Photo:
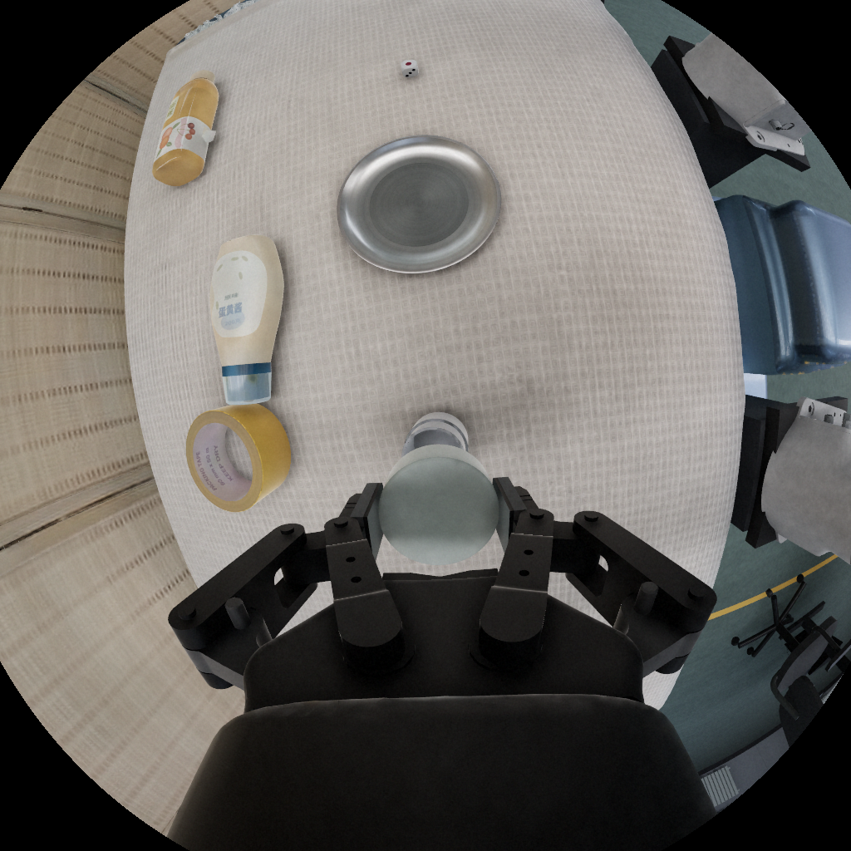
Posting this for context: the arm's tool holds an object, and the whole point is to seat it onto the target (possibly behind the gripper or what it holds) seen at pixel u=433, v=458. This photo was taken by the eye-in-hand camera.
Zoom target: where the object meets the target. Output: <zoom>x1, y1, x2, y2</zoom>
<zoom>320, 350, 550, 580</zoom>
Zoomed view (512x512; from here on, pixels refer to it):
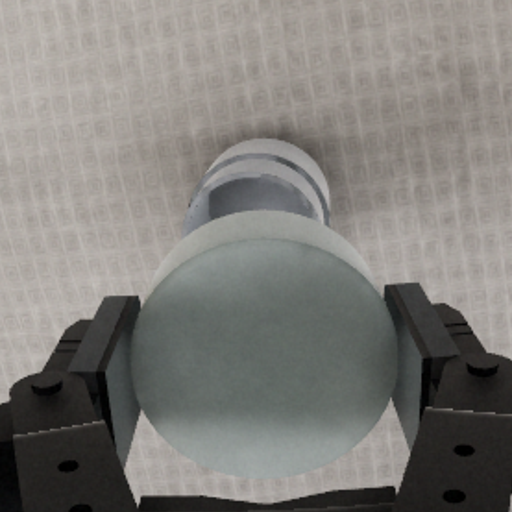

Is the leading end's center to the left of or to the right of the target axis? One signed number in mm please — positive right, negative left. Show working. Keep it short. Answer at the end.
Leading end at (263,324), target at (251,241)
Gap along the axis ≈ 74.4 mm
Pushed straight on, it lands at (283,228)
Its miss has a component of 27.1 px right
Scale that way ≈ 3.2 px/mm
Offset = 27.1 / 3.2 = 8.5 mm
Answer: 8.5

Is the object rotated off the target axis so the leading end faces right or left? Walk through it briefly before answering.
Leading end at (263,324)
20 mm back along its center line: (264,365)
If it were straight, that would be at (254,366)
The difference has a component of 9.3 px right
At about 5.23 px/mm, that's 9.3 / 5.23 = 1.8 mm
Its tail end leans asin(1.8 / 20) = 5° that way, so its leading end points left
Answer: Left

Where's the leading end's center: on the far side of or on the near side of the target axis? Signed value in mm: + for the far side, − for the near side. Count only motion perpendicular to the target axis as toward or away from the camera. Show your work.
Leading end at (263,324), target at (251,241)
Gap along the axis ≈ 74.4 mm
Pushed straight on, it lands at (283,228)
Its miss has a component of 21.0 px to the near side
Scale that way ≈ 3.06 px/mm
Offset = 21.0 / 3.06 = 6.9 mm
Answer: -6.9
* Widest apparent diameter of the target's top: 143 px
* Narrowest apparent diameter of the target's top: 134 px
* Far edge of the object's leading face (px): (234,424)
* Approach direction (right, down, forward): [0.12, -0.20, 0.97]
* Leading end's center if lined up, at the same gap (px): (218,341)
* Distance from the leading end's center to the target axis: 10.9 mm
